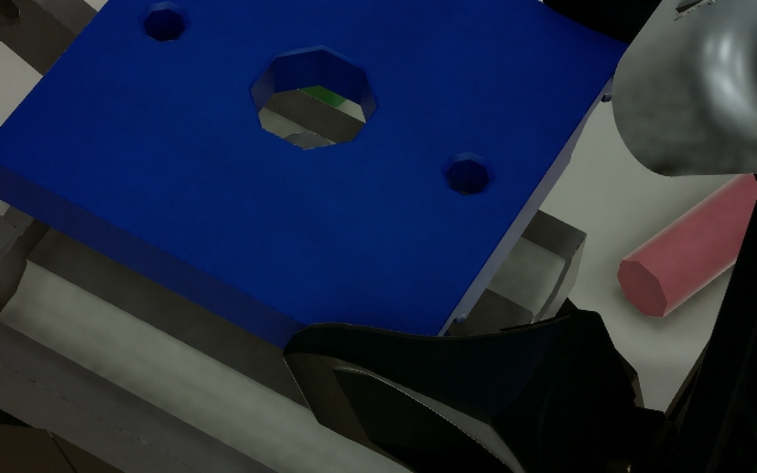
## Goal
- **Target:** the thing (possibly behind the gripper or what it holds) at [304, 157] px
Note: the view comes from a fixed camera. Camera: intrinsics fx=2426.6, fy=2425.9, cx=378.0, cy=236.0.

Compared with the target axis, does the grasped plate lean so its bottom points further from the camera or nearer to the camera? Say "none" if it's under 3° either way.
none
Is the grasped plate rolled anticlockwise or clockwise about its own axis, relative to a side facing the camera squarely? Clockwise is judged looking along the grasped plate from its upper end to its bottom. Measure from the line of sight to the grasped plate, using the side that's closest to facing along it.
Clockwise
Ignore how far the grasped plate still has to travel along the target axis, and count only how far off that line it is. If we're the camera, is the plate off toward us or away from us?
away from us
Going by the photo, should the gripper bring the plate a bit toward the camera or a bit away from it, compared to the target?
A bit toward the camera, 3.6 mm.
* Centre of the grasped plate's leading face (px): [310, 135]
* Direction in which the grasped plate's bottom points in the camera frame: [-0.07, 0.56, 0.83]
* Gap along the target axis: 2.2 mm
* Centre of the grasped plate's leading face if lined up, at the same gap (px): [304, 150]
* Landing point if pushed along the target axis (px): [310, 142]
